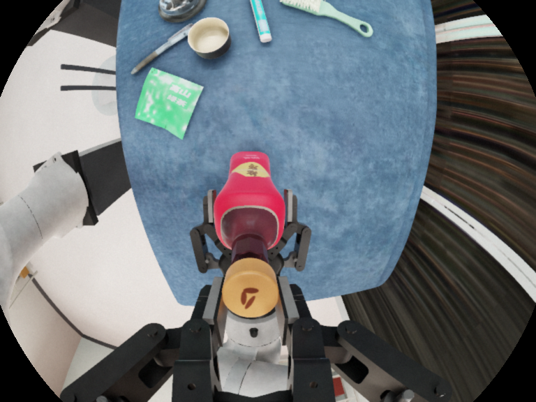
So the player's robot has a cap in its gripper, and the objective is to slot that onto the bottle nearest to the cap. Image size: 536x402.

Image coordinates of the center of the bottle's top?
[249, 264]
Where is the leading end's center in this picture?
[250, 280]
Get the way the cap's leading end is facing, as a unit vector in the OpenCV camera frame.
[-0.07, -0.09, 0.99]
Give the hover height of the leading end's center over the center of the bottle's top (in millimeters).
16.9
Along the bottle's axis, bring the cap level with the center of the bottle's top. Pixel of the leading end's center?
[250, 261]
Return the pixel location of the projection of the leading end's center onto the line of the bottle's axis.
[250, 283]
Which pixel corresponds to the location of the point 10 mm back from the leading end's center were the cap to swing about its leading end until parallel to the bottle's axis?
[251, 293]
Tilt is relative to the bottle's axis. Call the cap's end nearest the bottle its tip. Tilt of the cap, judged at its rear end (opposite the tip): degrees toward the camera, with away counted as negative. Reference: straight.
20°
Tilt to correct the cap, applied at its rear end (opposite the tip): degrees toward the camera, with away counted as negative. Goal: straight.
-20°
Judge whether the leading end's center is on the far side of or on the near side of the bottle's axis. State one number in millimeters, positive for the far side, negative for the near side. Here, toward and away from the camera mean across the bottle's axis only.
-2.5
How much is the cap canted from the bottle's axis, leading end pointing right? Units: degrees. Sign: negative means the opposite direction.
1
